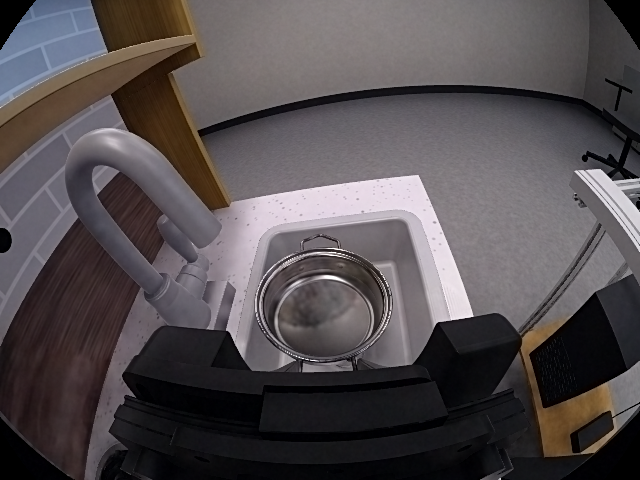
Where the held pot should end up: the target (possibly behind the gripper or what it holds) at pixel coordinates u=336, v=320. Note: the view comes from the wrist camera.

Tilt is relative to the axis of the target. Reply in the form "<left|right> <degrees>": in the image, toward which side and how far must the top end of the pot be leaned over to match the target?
left 11
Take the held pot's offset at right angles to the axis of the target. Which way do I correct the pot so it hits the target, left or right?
right
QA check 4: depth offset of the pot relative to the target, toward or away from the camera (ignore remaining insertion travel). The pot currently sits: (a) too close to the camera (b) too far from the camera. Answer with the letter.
b
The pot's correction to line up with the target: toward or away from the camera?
Toward
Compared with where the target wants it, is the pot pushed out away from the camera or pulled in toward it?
Pushed out
